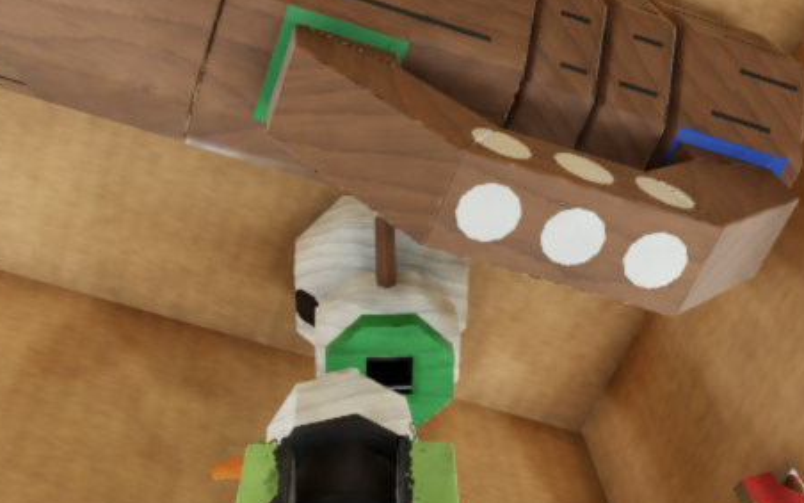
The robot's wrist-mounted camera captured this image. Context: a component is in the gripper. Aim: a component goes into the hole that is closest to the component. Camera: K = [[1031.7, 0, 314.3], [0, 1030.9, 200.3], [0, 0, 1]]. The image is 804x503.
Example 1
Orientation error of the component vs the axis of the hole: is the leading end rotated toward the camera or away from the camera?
Away
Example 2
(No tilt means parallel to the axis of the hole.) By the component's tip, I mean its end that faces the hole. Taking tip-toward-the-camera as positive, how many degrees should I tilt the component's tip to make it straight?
4 degrees
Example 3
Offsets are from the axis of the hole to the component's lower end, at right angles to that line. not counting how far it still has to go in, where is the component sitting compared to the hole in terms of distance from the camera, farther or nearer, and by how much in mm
nearer, 6.2 mm
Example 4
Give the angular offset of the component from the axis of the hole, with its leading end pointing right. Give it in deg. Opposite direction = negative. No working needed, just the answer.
0
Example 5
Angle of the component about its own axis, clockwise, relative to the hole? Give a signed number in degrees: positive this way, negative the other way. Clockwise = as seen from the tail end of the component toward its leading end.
-13
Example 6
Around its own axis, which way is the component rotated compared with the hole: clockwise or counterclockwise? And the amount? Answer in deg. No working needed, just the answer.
Counterclockwise, 13 deg
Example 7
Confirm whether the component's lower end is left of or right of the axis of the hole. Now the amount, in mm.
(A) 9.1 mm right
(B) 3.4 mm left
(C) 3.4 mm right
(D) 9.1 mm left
D
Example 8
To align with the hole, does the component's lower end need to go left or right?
Right
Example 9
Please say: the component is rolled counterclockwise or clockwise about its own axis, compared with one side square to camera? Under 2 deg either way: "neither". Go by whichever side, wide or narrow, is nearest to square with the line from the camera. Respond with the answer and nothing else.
Counterclockwise
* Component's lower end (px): [342, 382]
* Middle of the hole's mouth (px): [390, 379]
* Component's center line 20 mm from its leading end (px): [343, 446]
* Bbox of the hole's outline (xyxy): [363, 357, 416, 401]
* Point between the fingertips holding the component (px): [344, 499]
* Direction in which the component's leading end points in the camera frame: [0.01, -0.38, 0.93]
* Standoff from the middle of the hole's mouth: 8.5 mm
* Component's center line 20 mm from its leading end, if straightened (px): [345, 453]
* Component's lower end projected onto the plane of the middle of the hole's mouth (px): [341, 356]
